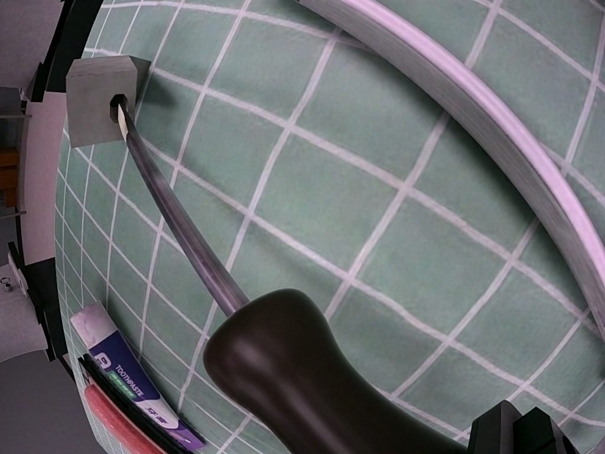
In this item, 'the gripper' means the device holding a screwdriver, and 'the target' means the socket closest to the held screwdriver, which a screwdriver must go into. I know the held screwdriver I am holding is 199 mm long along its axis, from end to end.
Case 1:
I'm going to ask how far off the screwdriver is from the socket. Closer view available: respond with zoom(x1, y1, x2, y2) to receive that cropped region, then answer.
zoom(60, 80, 160, 180)
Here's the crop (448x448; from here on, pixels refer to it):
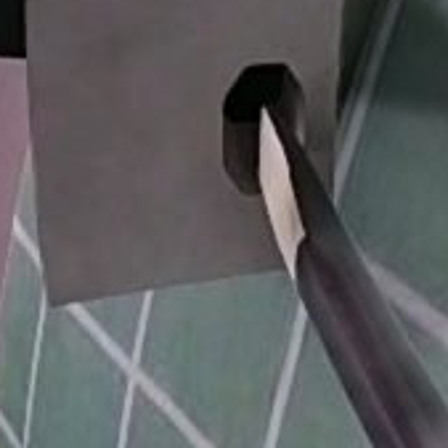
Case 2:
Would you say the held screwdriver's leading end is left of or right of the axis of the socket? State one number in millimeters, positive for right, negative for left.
-0.1
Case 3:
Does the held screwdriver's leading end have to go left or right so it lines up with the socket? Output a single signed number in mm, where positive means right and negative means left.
0.1
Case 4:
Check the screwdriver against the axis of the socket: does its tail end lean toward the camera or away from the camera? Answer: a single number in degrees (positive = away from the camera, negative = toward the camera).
4
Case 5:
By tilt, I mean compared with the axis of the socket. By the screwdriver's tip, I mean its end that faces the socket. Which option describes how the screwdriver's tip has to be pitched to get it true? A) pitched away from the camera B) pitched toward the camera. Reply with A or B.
A
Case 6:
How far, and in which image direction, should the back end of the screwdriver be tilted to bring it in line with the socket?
5° to the left
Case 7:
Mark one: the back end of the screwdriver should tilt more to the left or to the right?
left
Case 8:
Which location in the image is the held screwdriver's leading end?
(264, 142)
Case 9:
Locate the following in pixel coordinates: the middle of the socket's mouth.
(263, 129)
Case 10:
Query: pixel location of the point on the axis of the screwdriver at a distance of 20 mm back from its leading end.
(307, 231)
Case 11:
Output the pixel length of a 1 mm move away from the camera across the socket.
9.6
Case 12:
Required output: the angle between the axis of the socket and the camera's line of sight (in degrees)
19
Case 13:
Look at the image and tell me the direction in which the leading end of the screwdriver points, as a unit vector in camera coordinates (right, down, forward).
[-0.64, -0.65, 0.40]
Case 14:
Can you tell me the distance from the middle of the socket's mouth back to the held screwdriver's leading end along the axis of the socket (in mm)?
2.9
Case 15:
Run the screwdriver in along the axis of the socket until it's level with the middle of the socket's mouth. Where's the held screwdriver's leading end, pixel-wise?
(262, 132)
